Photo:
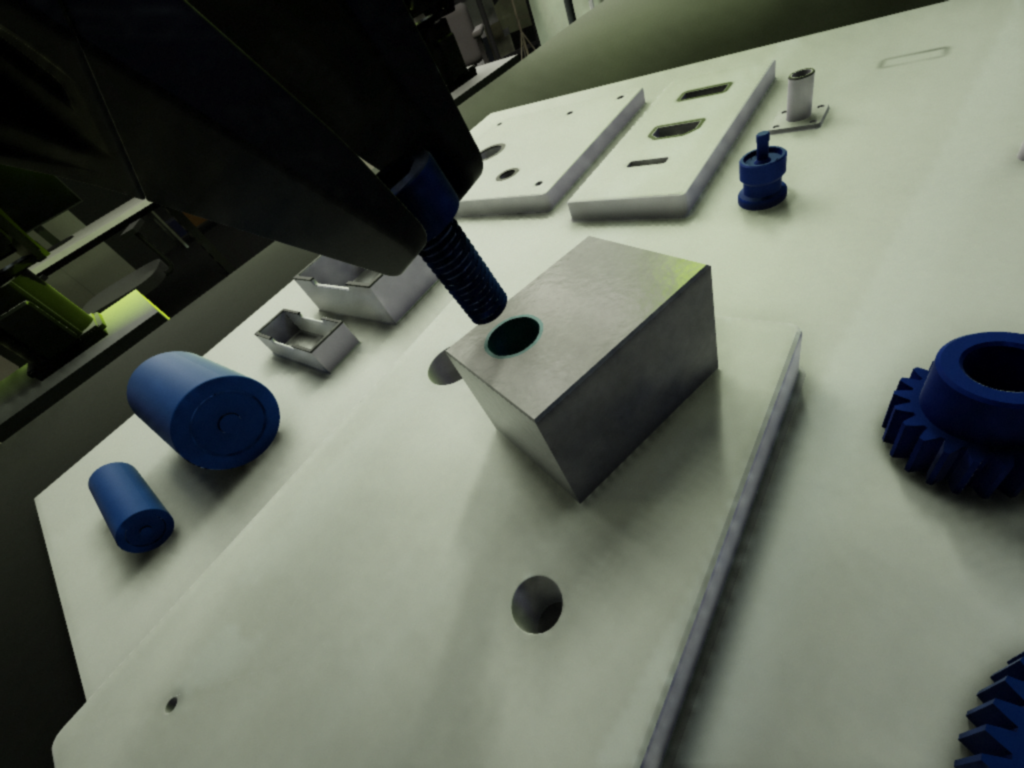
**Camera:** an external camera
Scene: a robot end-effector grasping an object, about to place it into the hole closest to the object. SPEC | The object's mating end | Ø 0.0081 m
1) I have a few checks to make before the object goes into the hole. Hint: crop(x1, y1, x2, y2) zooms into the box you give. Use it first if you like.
crop(350, 150, 600, 400)
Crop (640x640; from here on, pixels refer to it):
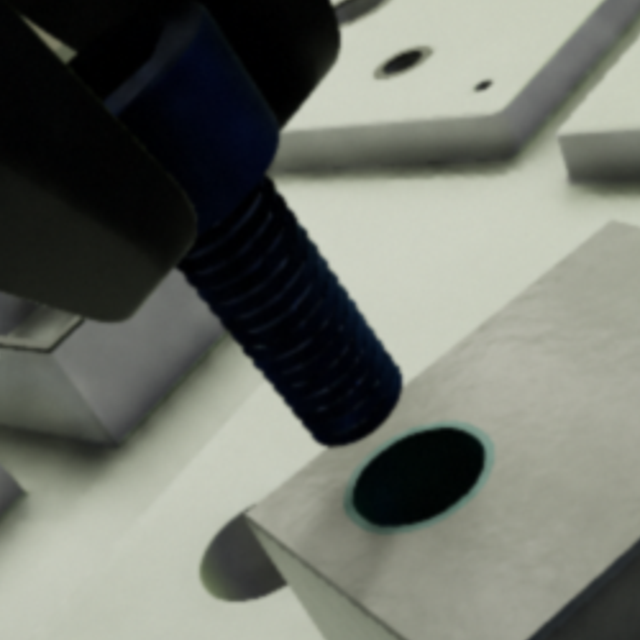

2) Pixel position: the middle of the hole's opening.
(417, 475)

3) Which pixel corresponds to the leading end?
(358, 406)

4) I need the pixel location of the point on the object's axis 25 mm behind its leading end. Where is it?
(146, 120)

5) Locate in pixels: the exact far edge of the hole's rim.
(399, 439)

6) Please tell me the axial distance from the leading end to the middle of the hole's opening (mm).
4.9 mm

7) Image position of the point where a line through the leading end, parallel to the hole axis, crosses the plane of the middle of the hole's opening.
(383, 455)

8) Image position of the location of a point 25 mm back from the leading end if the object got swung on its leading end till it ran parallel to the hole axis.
(188, 79)

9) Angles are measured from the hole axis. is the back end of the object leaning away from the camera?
no

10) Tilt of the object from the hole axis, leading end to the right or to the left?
Right

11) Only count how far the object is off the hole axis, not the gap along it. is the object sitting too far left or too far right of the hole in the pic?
too far left

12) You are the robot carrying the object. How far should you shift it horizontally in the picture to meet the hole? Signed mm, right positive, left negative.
+1.6 mm

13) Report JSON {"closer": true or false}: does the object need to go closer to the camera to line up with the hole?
{"closer": true}

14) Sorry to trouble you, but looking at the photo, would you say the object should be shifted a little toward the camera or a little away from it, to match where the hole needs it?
toward

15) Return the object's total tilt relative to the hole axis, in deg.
9°
